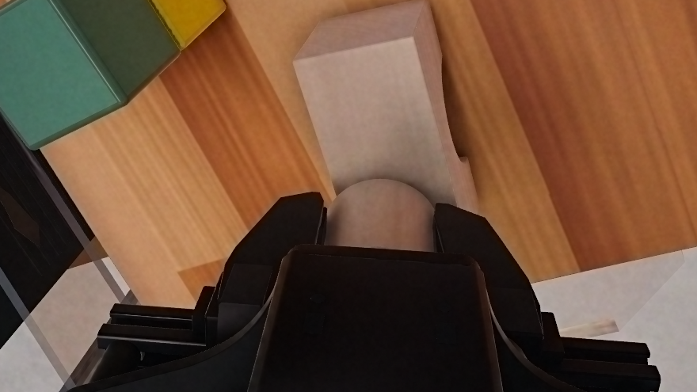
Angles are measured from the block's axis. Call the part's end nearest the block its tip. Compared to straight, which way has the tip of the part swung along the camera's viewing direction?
Away from the camera
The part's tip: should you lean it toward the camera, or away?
toward
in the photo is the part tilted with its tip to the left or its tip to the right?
left
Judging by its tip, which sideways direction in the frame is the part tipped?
Left
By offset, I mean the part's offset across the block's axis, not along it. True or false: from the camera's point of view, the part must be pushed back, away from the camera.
False
